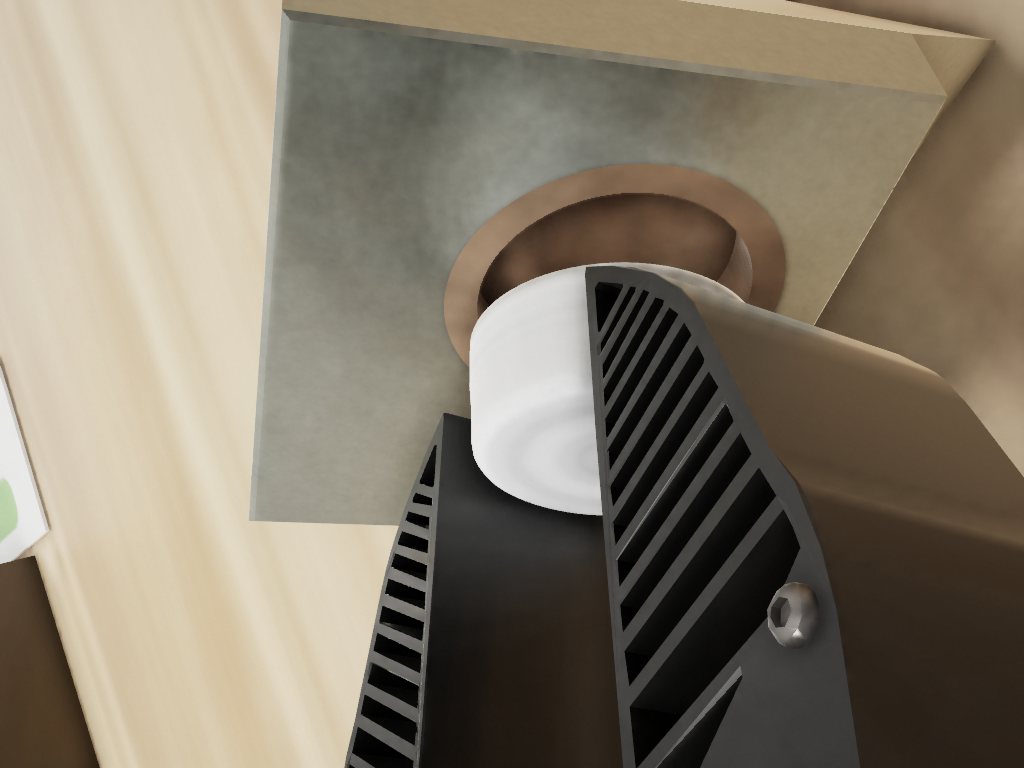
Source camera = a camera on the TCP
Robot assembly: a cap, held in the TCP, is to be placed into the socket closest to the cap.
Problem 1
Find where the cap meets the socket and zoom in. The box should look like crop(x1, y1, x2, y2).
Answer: crop(250, 90, 840, 680)
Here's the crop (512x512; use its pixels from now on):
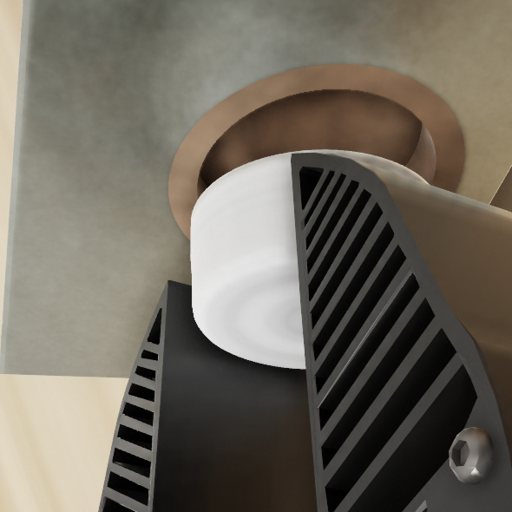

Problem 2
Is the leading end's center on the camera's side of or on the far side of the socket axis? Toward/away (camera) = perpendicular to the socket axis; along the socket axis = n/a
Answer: Camera's side

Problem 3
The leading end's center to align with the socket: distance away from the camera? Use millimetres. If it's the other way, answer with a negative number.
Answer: 2.4

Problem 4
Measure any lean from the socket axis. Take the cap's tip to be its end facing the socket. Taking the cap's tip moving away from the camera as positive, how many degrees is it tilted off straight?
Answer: -8°

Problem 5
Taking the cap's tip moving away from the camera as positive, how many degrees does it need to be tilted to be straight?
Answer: 8°

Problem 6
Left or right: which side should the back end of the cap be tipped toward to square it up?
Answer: Right

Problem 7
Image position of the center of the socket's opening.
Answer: [316, 182]

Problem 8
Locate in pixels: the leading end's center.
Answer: [315, 224]

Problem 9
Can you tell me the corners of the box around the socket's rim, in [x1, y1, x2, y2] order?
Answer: [197, 89, 435, 260]

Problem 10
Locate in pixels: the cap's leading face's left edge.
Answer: [194, 236]

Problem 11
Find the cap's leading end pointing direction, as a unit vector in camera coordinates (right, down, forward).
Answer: [0.01, -0.86, 0.52]

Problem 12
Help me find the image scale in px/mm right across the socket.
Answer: 7.5

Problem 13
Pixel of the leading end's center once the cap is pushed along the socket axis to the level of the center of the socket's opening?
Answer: [304, 172]

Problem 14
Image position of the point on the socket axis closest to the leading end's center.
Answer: [328, 234]

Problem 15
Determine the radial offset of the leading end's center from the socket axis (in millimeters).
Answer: 2.8
